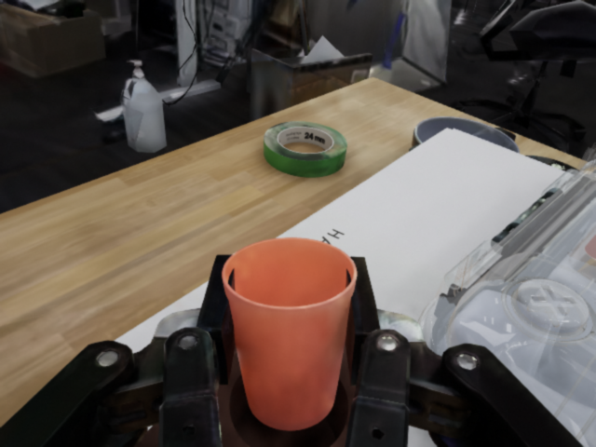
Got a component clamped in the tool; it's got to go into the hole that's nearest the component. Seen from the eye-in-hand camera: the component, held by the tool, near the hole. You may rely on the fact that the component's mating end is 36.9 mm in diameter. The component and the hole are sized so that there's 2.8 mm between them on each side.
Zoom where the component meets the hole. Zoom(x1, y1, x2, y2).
zoom(150, 137, 460, 447)
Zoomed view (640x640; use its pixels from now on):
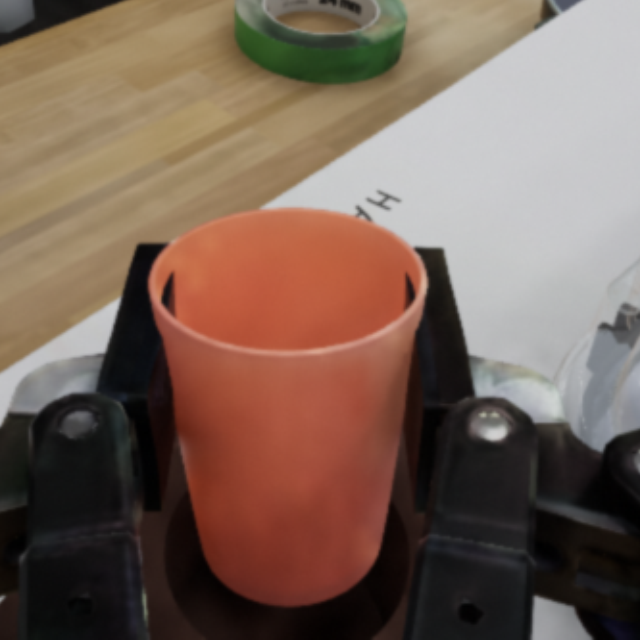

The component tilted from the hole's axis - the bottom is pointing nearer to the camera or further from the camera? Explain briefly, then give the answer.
If it were straight, the component would be seen about 33° from end-on
It's seen about 45° from end-on
Its upper end leans 45 - 33 = 12° further from the camera, so its bottom points nearer to the camera
So: nearer

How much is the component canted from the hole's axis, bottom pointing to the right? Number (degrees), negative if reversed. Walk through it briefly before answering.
Bottom at (292, 538)
50 mm back along its center line: (288, 284)
If it were straight, that would be at (319, 329)
The difference has a component of 37.6 px to the left
At about 7.01 px/mm, that's 37.6 / 7.01 = 5.4 mm
Its upper end leans asin(5.4 / 50) = 6° that way, so its bottom points to the right
So: 6

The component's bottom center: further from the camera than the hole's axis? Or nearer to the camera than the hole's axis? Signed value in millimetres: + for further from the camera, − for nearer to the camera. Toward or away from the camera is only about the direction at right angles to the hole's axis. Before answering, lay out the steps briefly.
Bottom at (292, 538), hole at (287, 546)
Gap along the axis ≈ 3.5 mm
Pushed straight in, it lands at (290, 550)
Its miss has a component of 3.7 px nearer to the camera
Scale that way ≈ 5.24 px/mm
Offset = 3.7 / 5.24 = 0.7 mm
So: -0.7
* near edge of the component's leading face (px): (281, 612)
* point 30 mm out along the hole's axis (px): (302, 433)
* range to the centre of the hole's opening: 18.6 cm
